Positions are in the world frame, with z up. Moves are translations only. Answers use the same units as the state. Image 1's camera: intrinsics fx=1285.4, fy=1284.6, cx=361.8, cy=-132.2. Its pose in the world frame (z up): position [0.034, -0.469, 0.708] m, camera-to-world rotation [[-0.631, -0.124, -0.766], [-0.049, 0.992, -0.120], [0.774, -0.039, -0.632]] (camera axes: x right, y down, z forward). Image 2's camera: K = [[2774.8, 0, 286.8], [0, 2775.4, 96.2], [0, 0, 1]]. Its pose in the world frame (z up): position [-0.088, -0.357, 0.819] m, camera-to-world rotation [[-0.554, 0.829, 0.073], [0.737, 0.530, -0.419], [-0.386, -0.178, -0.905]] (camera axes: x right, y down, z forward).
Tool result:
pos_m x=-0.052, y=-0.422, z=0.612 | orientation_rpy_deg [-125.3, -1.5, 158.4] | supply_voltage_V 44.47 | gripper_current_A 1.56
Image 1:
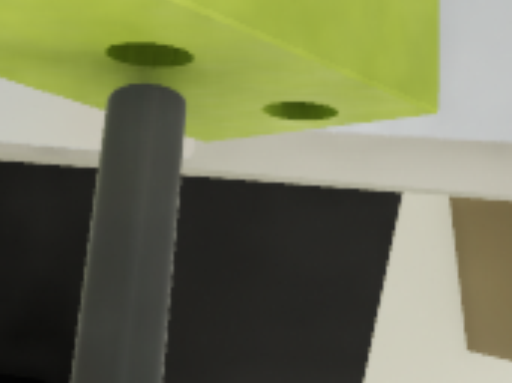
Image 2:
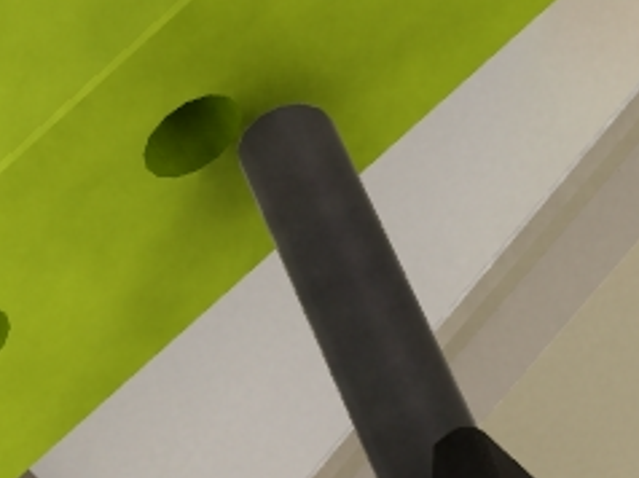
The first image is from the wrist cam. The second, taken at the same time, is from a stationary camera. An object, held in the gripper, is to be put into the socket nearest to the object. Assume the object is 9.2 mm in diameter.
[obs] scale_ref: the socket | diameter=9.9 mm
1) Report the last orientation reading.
[-125.3, -1.5, 158.4]
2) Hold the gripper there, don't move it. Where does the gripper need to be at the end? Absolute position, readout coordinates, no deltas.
x=-0.052, y=-0.422, z=0.612
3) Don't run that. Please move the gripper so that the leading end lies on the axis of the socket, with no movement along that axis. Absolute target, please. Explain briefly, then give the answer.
Now at x=-0.052, y=-0.422, z=0.612
Move by x=0.005, y=-0.002, z=0.005
x: -0.052 + 0.005 = -0.047
y: -0.422 - 0.002 = -0.424
z: 0.612 + 0.005 = 0.617
Final answer: x=-0.047, y=-0.424, z=0.617
